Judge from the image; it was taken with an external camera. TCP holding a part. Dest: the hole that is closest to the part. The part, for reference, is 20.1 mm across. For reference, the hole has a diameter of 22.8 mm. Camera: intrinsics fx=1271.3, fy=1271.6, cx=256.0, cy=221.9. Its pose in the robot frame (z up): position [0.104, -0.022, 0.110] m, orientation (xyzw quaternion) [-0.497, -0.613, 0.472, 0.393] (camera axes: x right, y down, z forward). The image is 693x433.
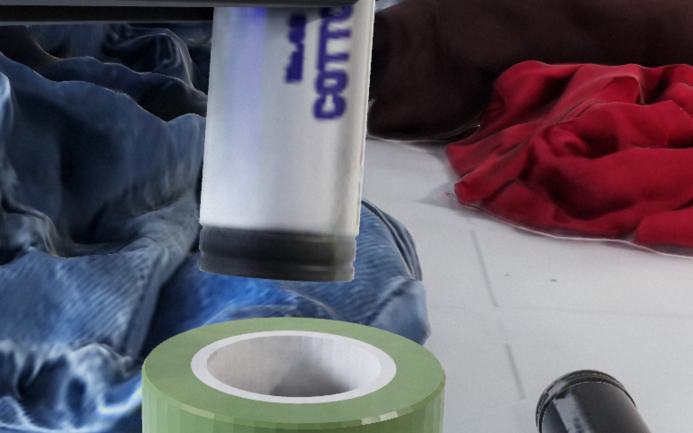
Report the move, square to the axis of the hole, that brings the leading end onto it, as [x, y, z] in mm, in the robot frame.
[-3.2, 2.0, 0.0]
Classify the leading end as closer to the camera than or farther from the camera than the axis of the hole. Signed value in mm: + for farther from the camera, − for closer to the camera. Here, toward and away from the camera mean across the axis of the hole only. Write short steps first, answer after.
Leading end at (275, 274), hole at (293, 364)
Gap along the axis ≈ 13.0 mm
Pushed straight in, it lands at (274, 371)
Its miss has a component of 7.8 px closer to the camera
Scale that way ≈ 2.74 px/mm
Offset = 7.8 / 2.74 = 2.8 mm
Final answer: -2.8
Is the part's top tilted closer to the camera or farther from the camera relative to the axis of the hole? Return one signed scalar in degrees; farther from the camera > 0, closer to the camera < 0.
13
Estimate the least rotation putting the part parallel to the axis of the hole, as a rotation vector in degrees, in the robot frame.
[1, 13, 0]
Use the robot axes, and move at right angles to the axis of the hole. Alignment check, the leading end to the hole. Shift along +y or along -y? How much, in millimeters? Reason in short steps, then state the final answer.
Move right ≈ 2.5 mm, along [-0.17, 0.99, 0.00]
Move farther from the camera ≈ 2.8 mm, along [-0.99, -0.17, 0.00]
y: 2.5 × 0.99 + 2.8 × -0.17 = 2.0 mm
Final answer: +y, 2.0 mm
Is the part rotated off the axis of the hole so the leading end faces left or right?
left
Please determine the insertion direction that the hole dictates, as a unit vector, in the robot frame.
[0.00, 0.00, -1.00]
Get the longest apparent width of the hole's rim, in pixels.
175 px
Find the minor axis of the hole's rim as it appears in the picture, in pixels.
61 px
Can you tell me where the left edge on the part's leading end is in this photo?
(197, 269)
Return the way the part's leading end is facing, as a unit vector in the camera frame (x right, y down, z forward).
[-0.07, 1.00, 0.02]
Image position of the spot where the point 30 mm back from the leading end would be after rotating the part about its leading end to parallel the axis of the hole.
(279, 35)
